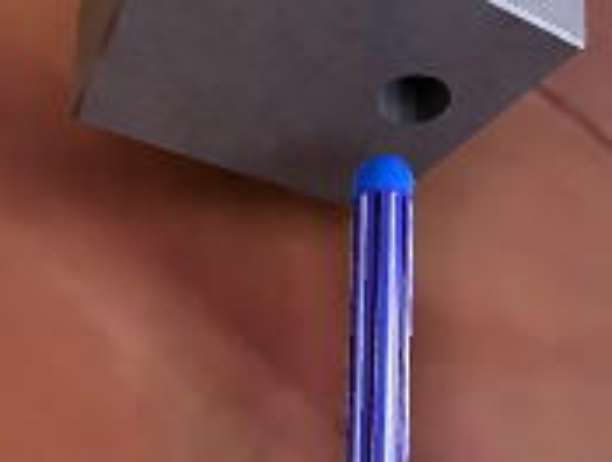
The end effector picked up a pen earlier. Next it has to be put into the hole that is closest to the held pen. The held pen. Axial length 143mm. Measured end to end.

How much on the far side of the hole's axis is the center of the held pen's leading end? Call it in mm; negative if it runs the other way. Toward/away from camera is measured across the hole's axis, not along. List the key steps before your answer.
Leading end at (383, 166), hole at (413, 100)
Gap along the axis ≈ 4.6 mm
Pushed straight in, it lands at (383, 129)
Its miss has a component of 27.3 px away from the camera
Scale that way ≈ 5.68 px/mm
Offset = 27.3 / 5.68 = 4.8 mm
So: 4.8
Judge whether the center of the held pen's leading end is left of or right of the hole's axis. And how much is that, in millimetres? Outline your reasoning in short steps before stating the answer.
Leading end at (383, 166), hole at (413, 100)
Gap along the axis ≈ 4.6 mm
Pushed straight in, it lands at (383, 129)
Its miss has a component of 29.3 px left
Scale that way ≈ 8.99 px/mm
Offset = 29.3 / 8.99 = 3.3 mm
So: left, 3.3 mm
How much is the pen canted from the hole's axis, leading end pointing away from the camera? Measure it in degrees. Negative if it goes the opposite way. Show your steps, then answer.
If it were straight, the pen would be seen about 58° from end-on
It's seen about 63° from end-on
Its tail end leans 63 - 58 = 5° away from the camera, so its leading end points toward the camera
So: -5
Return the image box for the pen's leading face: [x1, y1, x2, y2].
[353, 150, 413, 180]
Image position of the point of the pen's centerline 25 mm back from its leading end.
(378, 381)
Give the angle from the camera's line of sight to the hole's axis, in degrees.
54°
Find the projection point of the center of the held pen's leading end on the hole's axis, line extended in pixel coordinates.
(413, 139)
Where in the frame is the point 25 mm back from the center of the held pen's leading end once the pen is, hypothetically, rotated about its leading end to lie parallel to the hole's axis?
(382, 376)
